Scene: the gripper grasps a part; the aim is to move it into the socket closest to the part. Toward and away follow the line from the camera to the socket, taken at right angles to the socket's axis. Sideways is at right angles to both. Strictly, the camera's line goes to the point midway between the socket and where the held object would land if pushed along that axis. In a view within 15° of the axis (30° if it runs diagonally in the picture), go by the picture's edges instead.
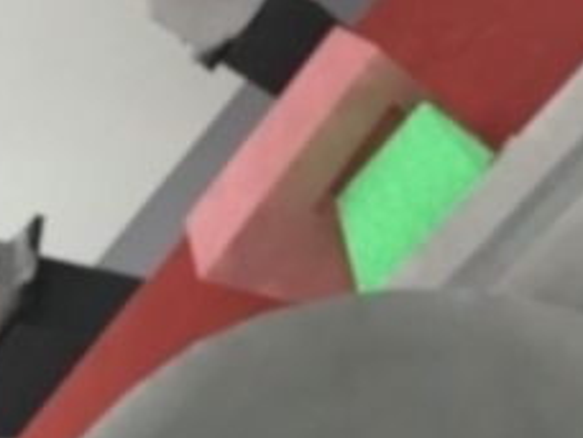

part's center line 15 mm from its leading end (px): [436, 200]
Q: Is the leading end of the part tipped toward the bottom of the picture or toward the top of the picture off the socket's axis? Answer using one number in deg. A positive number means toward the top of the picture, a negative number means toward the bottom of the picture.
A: +13
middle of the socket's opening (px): [395, 179]
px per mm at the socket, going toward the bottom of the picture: 2.2
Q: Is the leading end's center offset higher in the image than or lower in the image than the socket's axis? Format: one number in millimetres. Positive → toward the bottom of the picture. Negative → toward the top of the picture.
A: -9
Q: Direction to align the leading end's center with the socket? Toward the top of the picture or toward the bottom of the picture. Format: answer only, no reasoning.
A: down
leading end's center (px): [424, 179]
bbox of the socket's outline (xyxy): [310, 98, 463, 248]
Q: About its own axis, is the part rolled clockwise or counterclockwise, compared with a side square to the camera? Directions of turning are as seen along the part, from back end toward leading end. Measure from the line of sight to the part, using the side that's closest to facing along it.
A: counterclockwise
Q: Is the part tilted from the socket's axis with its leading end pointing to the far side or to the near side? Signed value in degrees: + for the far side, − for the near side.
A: +9
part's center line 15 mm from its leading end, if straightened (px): [444, 197]
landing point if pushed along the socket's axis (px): [411, 168]
